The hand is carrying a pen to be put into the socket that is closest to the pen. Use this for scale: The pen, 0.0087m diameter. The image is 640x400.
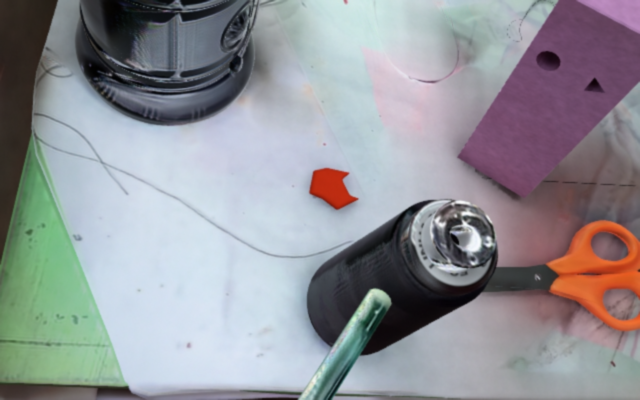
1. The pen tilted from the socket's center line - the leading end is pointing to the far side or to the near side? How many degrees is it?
1 degree to the far side
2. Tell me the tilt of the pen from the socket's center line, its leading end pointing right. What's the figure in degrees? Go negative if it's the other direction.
0
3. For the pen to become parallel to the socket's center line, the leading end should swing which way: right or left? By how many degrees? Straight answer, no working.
0 degrees
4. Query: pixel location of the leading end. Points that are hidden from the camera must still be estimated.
[381, 295]
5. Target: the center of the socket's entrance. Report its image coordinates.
[548, 61]
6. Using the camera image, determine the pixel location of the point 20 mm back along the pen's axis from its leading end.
[350, 343]
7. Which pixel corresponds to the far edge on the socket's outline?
[542, 69]
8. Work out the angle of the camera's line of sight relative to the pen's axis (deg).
68
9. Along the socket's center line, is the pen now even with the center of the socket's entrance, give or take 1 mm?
No
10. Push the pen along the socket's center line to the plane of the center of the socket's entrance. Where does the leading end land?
[537, 52]
